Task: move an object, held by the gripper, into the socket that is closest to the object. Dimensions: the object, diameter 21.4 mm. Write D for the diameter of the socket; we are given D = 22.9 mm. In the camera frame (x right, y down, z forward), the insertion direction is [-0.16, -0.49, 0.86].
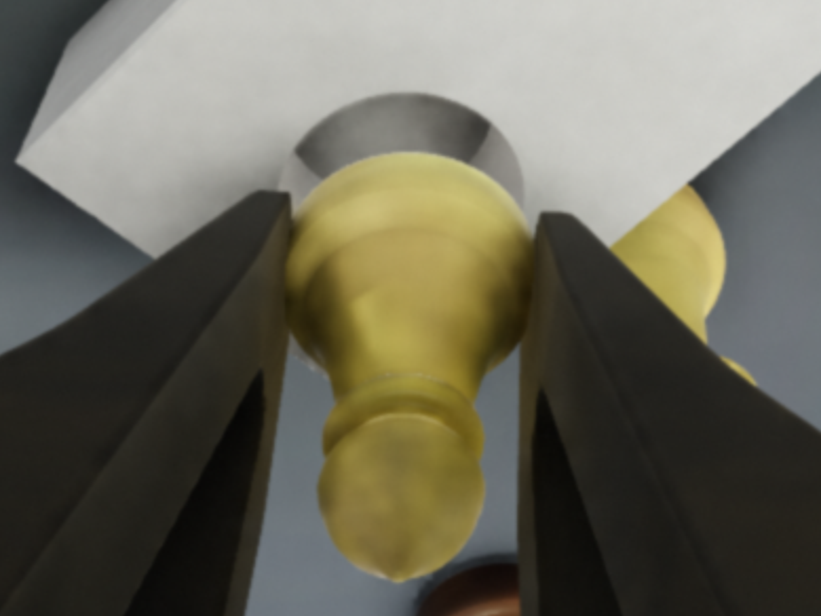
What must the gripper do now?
Swing the object's tail end 6° right, pivoting on its leading end. Then push it straight in.
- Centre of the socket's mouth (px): (402, 204)
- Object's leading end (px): (410, 259)
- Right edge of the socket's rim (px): (524, 186)
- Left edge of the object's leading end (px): (285, 270)
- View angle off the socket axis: 31°
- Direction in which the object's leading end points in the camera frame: [-0.06, -0.49, 0.87]
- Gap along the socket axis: 10 mm
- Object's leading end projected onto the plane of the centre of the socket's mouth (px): (402, 199)
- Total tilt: 6°
